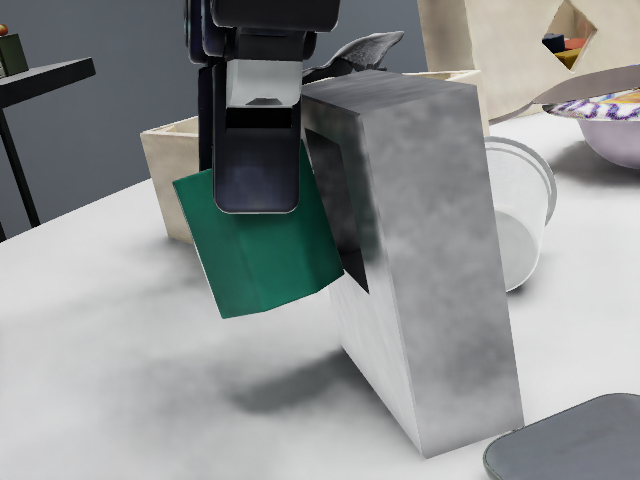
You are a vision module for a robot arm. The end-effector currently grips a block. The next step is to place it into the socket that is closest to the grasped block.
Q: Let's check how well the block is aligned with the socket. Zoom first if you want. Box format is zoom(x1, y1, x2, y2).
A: zoom(170, 60, 440, 330)
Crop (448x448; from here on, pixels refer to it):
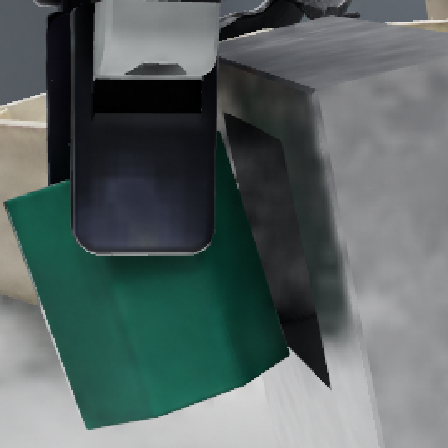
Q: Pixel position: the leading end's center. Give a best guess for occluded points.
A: (247, 242)
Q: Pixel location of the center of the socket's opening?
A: (274, 243)
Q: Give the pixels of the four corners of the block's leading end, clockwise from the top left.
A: (203, 134), (222, 128), (293, 356), (269, 345)
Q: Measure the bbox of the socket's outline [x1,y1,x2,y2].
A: [222, 110, 331, 391]
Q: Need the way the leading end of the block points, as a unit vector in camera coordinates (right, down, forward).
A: [0.93, -0.32, 0.18]
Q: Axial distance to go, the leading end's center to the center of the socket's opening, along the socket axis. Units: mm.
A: 3 mm
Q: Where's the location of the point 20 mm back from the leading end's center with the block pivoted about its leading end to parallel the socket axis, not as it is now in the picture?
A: (136, 272)
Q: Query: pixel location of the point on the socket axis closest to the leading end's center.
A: (259, 247)
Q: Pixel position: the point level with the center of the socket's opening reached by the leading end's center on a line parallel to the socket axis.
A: (261, 238)
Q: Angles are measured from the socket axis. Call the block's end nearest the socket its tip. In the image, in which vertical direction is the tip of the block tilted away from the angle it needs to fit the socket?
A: Up
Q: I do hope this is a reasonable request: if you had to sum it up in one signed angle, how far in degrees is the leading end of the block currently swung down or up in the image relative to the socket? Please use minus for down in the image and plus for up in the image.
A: +3°
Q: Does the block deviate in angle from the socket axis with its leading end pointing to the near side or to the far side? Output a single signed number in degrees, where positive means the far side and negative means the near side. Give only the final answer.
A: 0
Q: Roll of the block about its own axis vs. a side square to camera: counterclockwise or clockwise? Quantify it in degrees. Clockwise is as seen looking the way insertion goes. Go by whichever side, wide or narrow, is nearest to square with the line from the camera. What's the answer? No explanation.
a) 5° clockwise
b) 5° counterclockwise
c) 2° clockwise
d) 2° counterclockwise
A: a
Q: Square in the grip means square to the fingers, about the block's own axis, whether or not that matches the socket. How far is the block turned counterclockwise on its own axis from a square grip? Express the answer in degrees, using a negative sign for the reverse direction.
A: 6
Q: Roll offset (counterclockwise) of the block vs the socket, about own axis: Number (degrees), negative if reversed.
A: 11
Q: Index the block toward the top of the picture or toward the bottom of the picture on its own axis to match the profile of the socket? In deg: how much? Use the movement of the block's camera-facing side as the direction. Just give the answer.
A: 11° down
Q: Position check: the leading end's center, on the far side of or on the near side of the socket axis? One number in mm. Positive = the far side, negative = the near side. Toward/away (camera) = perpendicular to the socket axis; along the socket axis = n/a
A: 9
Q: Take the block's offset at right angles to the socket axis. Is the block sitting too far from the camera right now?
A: Yes
